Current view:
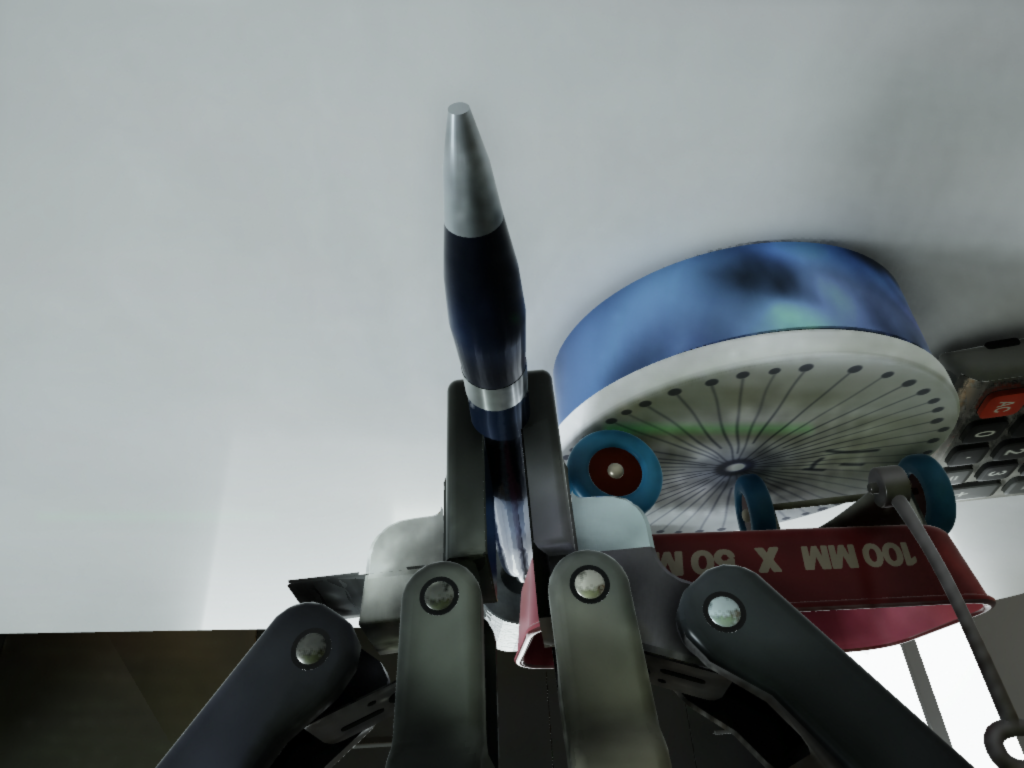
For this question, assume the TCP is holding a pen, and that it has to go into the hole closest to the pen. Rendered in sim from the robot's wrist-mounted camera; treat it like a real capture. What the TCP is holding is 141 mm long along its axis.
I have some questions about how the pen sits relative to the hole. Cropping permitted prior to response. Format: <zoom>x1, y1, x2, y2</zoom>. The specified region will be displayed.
<zoom>440, 510, 590, 660</zoom>
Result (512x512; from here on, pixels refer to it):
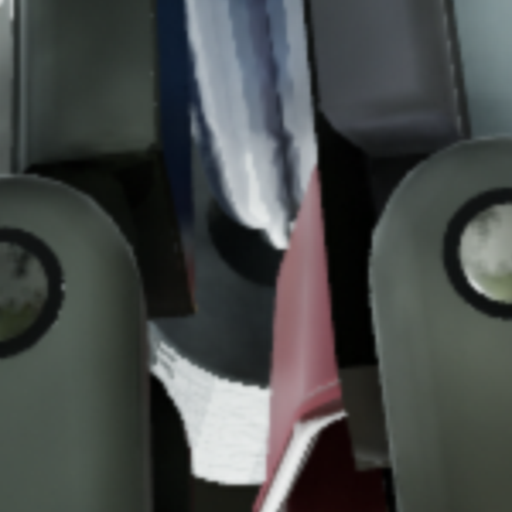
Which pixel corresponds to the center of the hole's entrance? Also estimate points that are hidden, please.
(276, 214)
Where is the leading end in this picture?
(283, 228)
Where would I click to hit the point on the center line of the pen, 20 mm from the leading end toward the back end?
(270, 130)
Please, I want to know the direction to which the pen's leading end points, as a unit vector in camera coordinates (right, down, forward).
[0.06, 0.59, 0.80]
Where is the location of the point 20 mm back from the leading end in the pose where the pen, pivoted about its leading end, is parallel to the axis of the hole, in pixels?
(309, 147)
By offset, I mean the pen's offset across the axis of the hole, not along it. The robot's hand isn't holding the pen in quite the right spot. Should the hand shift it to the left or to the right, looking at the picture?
It should shift it to the left.
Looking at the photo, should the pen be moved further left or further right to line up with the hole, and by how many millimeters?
Further left, 1 mm
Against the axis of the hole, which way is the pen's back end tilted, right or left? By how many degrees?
9 degrees left
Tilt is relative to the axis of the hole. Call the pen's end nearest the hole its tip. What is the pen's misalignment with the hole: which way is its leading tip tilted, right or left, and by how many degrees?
Right, 9 degrees
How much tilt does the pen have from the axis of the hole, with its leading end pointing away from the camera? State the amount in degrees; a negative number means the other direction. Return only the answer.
-1
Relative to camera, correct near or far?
Far
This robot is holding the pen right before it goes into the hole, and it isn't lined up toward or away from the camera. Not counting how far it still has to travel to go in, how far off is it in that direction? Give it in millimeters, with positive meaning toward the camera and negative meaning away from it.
+3 mm
